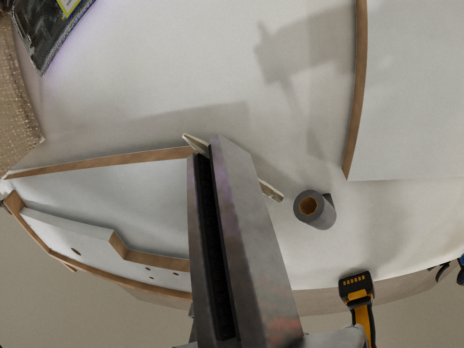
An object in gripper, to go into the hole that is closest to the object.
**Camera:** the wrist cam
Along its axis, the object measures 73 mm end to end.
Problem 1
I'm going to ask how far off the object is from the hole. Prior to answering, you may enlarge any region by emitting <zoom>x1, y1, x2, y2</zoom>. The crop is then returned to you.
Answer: <zoom>230, 150, 330, 250</zoom>
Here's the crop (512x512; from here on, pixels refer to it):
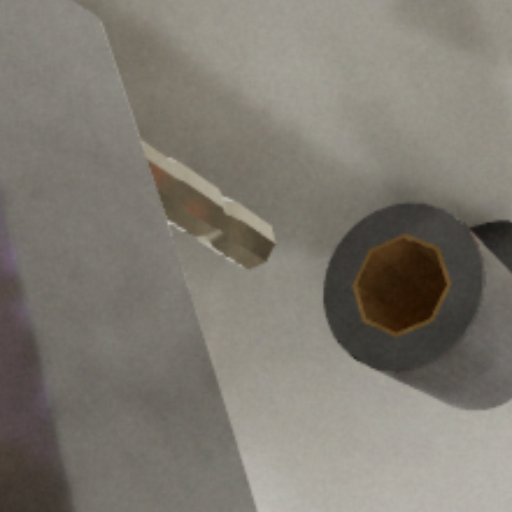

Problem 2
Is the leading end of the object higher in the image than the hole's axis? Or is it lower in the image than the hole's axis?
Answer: Higher

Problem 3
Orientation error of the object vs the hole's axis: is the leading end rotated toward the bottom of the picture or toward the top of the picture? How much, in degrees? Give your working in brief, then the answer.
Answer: Leading end at (252, 244)
10 mm back along its center line: (208, 215)
If it were straight, that would be at (212, 220)
The difference has a component of 6.3 px toward the top of the picture
At about 8.16 px/mm, that's 6.3 / 8.16 = 0.8 mm
Its tail end leans asin(0.8 / 10) = 5° that way, so its leading end points toward the bottom of the picture
Answer: Down, 5°

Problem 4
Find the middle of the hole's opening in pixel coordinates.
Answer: (401, 284)

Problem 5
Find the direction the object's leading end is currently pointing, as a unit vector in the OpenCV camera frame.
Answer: [0.67, 0.41, 0.62]

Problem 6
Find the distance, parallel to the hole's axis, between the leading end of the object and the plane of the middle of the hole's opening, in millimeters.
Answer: 14.3 mm

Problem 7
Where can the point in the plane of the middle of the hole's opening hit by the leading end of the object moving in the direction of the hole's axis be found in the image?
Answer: (301, 273)
